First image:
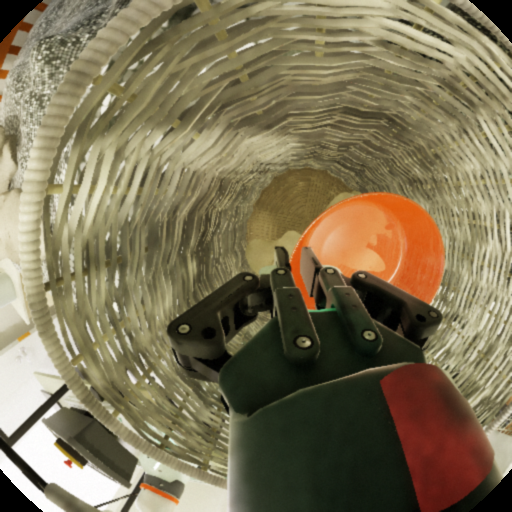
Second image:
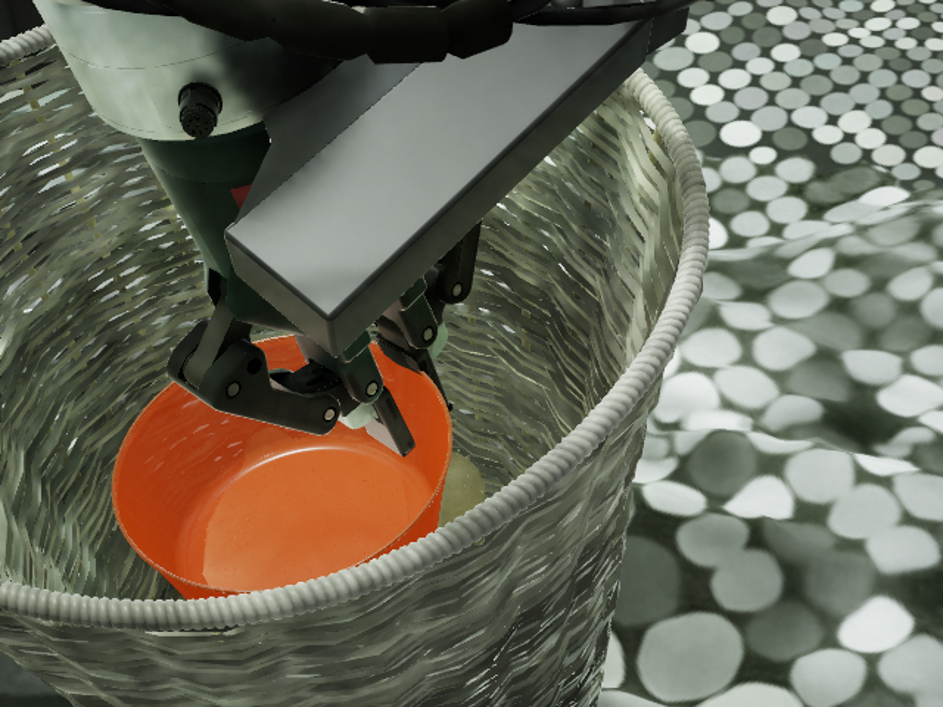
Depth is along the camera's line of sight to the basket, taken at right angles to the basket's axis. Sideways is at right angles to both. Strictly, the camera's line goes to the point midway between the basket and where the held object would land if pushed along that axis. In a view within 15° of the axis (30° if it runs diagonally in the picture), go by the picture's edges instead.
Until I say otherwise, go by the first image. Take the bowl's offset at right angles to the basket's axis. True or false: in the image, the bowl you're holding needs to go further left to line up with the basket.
True
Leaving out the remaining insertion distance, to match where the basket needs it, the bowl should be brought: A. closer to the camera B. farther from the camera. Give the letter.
B
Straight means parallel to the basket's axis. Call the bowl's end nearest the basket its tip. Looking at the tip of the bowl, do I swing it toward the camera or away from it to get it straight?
Away
